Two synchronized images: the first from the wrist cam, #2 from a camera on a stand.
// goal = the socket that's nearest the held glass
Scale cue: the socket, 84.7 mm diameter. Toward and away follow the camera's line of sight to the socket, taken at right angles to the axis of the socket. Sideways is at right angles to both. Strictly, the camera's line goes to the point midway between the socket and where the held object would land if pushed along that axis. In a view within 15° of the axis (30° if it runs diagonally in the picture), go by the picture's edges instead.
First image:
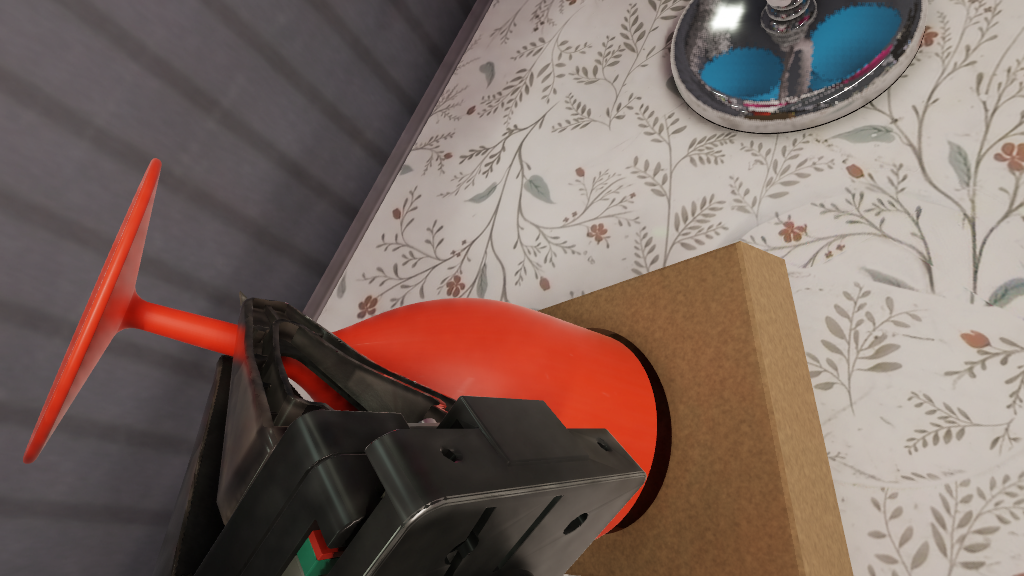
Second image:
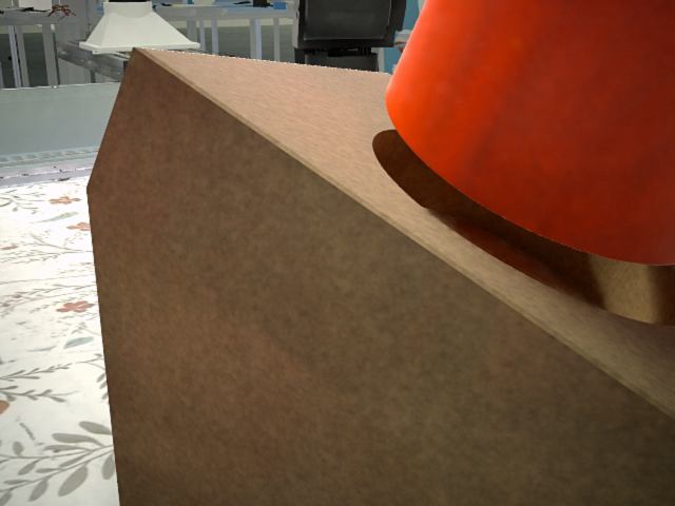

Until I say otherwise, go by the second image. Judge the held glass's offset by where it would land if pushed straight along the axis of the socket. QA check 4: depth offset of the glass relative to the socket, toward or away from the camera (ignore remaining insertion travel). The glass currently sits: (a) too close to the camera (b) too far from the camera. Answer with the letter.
b
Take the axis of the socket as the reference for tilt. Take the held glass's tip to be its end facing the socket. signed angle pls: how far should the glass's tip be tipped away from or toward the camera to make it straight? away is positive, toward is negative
-11°
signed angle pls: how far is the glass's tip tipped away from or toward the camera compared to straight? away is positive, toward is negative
+11°
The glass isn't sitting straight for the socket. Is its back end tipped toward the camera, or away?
Toward
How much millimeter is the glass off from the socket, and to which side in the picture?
4.4 mm to the left
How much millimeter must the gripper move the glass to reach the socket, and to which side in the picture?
4.4 mm to the right
